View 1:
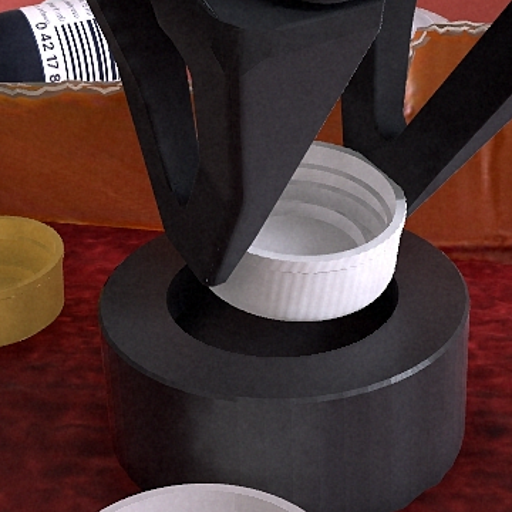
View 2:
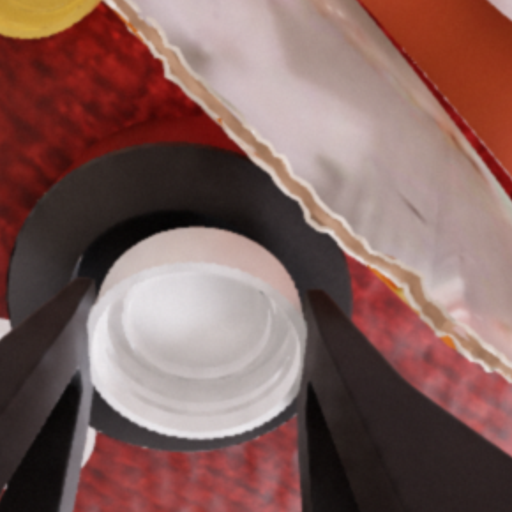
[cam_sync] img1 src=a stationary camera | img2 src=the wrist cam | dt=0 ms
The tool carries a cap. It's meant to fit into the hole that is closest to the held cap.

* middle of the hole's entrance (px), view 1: (281, 292)
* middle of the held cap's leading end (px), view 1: (293, 263)
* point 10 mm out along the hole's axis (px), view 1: (280, 239)
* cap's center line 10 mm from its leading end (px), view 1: (297, 214)
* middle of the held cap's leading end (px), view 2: (199, 309)
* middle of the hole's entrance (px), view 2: (176, 314)
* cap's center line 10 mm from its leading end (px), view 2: (196, 344)
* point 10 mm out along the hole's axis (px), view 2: (172, 340)
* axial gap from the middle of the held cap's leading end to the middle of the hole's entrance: 3.0 mm
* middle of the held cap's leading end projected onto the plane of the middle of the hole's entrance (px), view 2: (200, 302)
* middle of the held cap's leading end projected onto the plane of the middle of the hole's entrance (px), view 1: (293, 278)

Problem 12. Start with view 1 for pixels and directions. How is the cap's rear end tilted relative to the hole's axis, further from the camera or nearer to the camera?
nearer

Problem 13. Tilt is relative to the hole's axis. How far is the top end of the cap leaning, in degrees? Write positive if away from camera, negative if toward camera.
-7.4°

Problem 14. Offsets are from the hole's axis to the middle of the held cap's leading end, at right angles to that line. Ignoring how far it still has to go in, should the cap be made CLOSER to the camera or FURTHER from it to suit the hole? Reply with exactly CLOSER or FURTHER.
CLOSER

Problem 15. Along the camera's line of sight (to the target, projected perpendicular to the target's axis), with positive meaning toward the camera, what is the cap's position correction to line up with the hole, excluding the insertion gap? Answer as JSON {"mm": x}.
{"mm": 4.3}
